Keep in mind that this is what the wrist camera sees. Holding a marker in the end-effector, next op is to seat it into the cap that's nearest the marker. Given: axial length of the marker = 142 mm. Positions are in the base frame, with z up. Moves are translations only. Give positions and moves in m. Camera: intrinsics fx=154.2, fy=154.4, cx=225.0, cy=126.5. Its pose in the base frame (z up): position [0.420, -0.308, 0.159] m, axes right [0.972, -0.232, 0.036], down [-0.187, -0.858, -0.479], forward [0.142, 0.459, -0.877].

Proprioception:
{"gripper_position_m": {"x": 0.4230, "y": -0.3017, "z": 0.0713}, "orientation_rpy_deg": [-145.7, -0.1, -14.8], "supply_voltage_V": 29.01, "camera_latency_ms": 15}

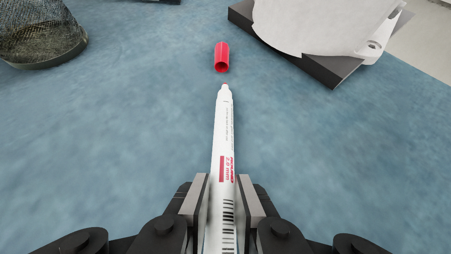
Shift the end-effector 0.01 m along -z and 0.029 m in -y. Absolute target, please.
{"x": 0.4230, "y": -0.3307, "z": 0.0613}
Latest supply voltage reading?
29.01 V
